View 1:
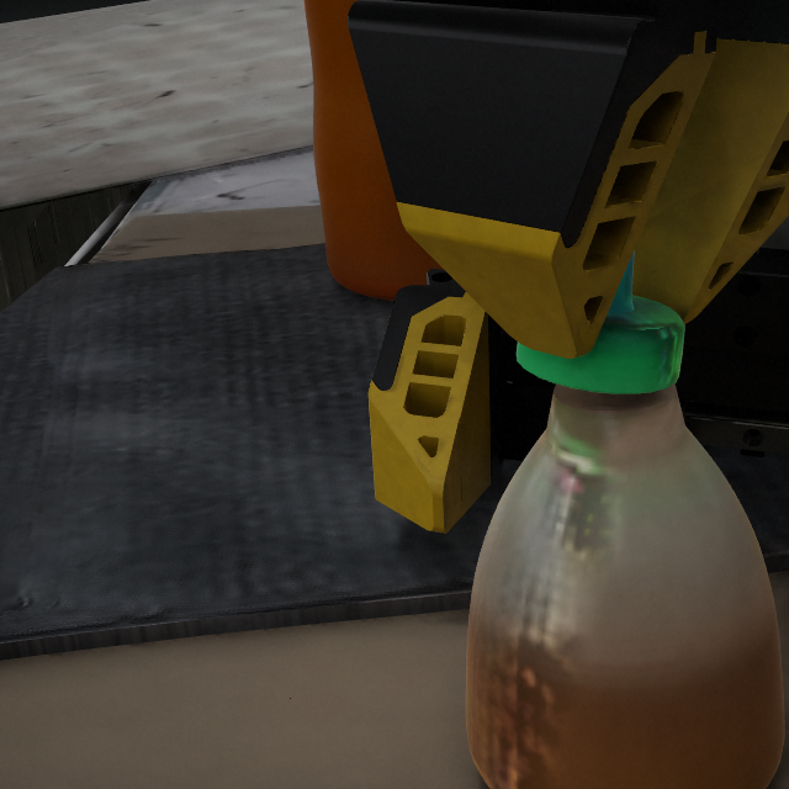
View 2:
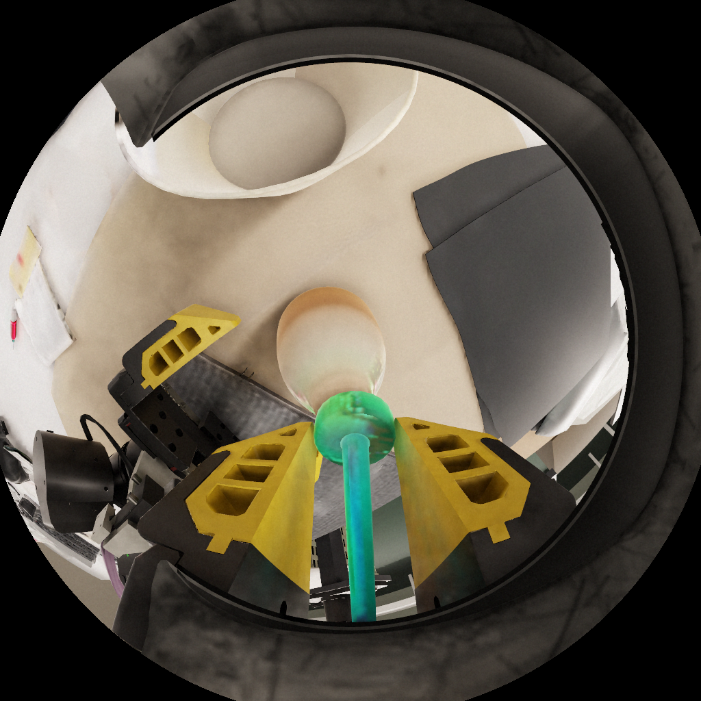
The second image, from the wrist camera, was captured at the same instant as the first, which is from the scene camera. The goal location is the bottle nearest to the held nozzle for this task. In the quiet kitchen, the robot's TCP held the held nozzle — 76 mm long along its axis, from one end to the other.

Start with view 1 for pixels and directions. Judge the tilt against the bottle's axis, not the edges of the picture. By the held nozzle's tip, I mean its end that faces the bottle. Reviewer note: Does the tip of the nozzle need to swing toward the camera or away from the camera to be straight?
The tip needs to swing 5° away from the camera.
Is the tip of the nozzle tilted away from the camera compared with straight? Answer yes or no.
no
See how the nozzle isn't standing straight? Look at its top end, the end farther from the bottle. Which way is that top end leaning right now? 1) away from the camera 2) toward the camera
1
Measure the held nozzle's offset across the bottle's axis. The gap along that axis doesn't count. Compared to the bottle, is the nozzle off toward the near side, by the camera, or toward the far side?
Toward the near side, 1 mm.
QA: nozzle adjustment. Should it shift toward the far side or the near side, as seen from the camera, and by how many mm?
Far side, 1 mm
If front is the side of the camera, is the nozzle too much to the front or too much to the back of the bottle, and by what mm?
Too much to the front, 1 mm.
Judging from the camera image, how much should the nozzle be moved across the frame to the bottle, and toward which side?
3 mm toward the right
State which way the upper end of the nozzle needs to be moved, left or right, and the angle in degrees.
Left, 9 degrees
